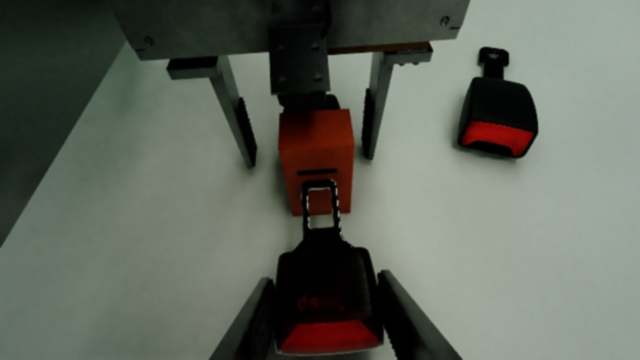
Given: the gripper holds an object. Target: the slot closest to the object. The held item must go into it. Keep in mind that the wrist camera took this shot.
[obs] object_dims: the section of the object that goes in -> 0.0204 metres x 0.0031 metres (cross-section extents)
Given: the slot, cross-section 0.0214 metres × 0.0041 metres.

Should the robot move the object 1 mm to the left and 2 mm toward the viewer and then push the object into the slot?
Not yet. That move goes the wrong way. Tilt the object's rear end 13° toward the viewer, pivoting on its leading end. Shift the object 1 mm to the left and 2 mm away from the viewer. Then guide it straight in.
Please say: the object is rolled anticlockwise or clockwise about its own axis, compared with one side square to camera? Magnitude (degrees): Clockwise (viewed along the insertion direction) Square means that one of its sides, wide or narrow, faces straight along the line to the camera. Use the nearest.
0°
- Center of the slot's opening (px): (317, 172)
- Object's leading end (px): (318, 180)
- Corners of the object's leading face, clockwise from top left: (302, 180), (334, 178), (334, 180), (302, 182)
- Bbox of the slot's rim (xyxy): [298, 168, 335, 175]
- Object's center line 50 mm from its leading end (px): (324, 269)
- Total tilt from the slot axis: 13°
